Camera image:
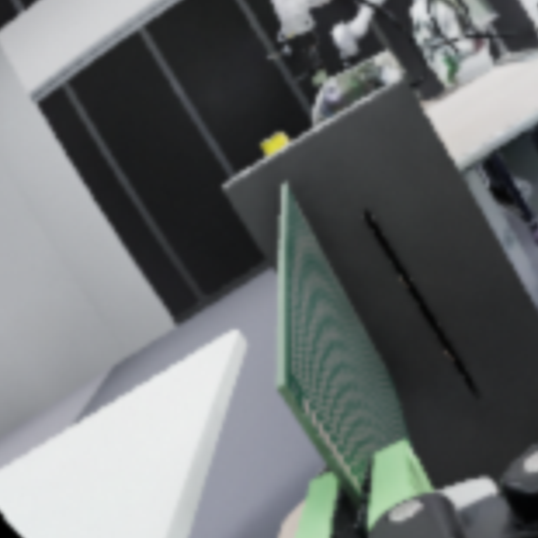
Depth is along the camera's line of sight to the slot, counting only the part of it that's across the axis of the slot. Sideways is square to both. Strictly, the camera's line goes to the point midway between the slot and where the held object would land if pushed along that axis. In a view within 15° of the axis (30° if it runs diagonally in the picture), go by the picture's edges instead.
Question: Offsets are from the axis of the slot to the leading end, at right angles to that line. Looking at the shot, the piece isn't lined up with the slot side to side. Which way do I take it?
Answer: Right
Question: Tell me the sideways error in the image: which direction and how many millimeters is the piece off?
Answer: Left, 24 mm
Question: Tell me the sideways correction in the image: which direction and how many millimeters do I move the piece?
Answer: Right, 24 mm
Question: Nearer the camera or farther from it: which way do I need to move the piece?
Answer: Farther from it.
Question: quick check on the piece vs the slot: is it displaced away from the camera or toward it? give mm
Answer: toward the camera, 20 mm
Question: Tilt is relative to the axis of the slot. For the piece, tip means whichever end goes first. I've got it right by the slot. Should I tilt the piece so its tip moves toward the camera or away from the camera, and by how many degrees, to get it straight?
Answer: Tip away from the camera, 8°
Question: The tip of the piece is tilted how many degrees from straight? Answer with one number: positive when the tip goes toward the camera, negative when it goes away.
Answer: +8°
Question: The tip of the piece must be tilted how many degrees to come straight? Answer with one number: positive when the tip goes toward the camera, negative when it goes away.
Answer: -8°
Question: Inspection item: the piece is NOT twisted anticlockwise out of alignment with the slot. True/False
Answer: True
